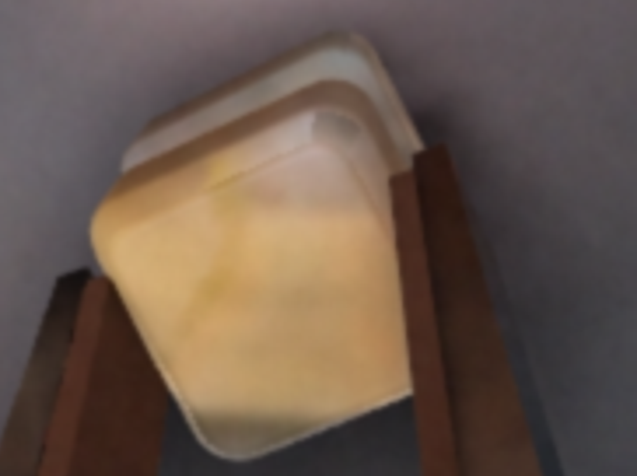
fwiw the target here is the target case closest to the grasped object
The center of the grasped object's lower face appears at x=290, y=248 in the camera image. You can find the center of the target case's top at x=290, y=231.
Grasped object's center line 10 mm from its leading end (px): x=279, y=289
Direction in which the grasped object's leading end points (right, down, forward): [0.10, -0.16, 0.98]
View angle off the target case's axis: 23°
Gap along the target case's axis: 0.9 mm
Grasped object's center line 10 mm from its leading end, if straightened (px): x=281, y=286
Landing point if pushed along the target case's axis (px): x=291, y=245
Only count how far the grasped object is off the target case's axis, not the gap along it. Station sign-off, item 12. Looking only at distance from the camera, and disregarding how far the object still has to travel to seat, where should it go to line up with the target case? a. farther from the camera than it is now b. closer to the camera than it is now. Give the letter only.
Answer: b
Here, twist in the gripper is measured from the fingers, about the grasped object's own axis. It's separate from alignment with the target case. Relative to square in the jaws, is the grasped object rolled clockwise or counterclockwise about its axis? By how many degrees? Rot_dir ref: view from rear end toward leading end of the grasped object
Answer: Counterclockwise, 5°
